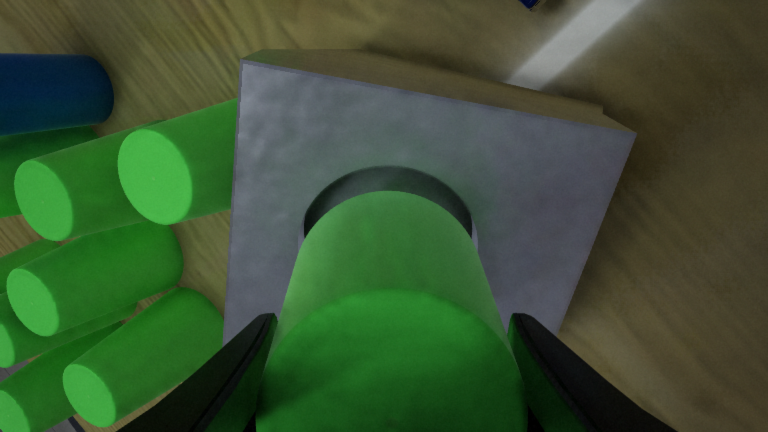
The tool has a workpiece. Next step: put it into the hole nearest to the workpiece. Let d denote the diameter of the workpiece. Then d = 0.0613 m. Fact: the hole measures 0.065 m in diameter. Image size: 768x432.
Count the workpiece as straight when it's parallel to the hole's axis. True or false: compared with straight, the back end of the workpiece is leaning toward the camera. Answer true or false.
true
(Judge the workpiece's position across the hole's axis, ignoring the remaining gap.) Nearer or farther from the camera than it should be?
farther
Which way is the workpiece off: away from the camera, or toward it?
away
